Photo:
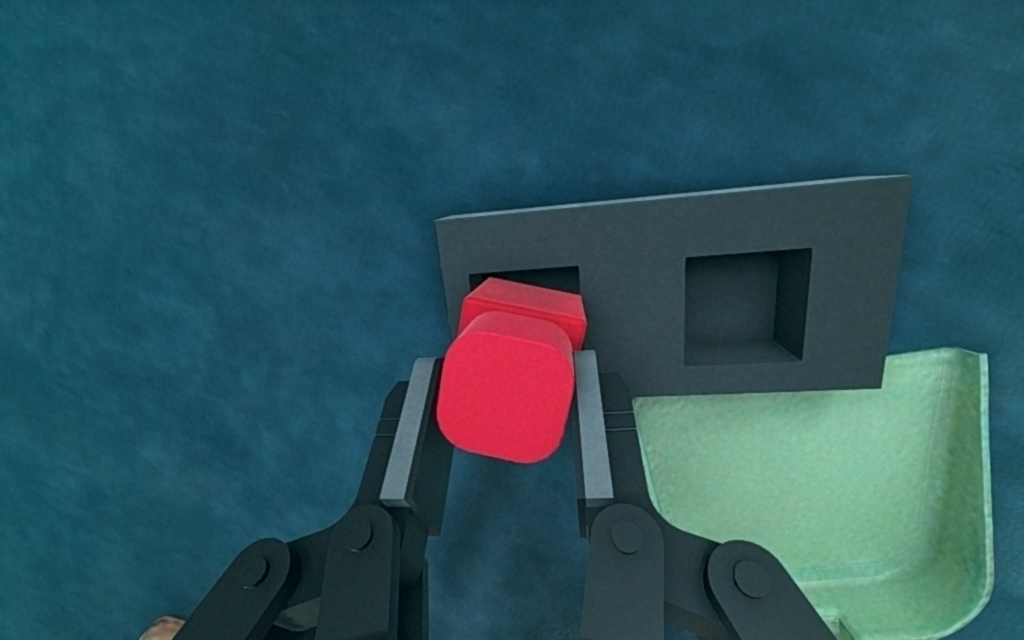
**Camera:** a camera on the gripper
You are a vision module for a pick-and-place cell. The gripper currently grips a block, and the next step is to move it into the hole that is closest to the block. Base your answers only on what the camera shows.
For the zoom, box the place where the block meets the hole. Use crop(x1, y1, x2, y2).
crop(400, 240, 690, 530)
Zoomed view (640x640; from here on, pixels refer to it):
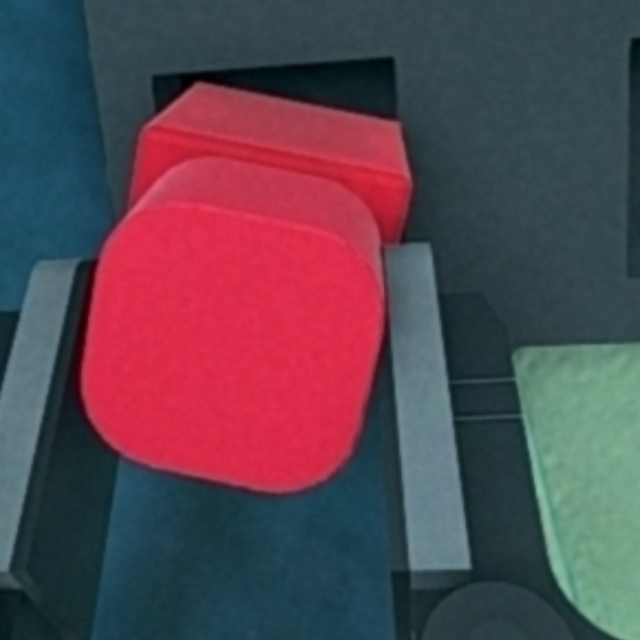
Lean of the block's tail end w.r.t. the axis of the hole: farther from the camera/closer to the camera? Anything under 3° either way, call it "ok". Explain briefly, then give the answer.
If it were straight, the block would be seen about 19° from end-on
It's seen about 15° from end-on
Its tail end leans 19 - 15 = 4° closer to the camera, so its leading end points farther from the camera
Final answer: closer
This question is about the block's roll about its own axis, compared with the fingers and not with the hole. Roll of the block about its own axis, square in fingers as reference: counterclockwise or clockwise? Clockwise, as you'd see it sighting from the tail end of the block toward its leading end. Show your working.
Across its leading end, its midline runs from (177, 180) to (378, 221)
Square in the fingers, that would run from (176, 206) to (381, 194)
So it's rolled about 15° clockwise
Final answer: clockwise
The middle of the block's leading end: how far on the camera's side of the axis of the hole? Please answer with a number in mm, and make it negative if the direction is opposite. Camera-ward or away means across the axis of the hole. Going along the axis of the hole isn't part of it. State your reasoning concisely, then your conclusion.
Leading end at (277, 200), hole at (281, 183)
Gap along the axis ≈ 4.0 mm
Pushed straight in, it lands at (279, 192)
Its miss has a component of 9.5 px farther from the camera
Scale that way ≈ 6.06 px/mm
Offset = 9.5 / 6.06 = 1.6 mm
Final answer: -1.6
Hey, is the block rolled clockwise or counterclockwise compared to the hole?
clockwise
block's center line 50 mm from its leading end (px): (237, 323)
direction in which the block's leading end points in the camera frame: [0.11, -0.23, 0.97]
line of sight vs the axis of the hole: 18°
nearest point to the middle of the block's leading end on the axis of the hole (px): (279, 191)
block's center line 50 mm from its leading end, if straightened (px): (235, 351)
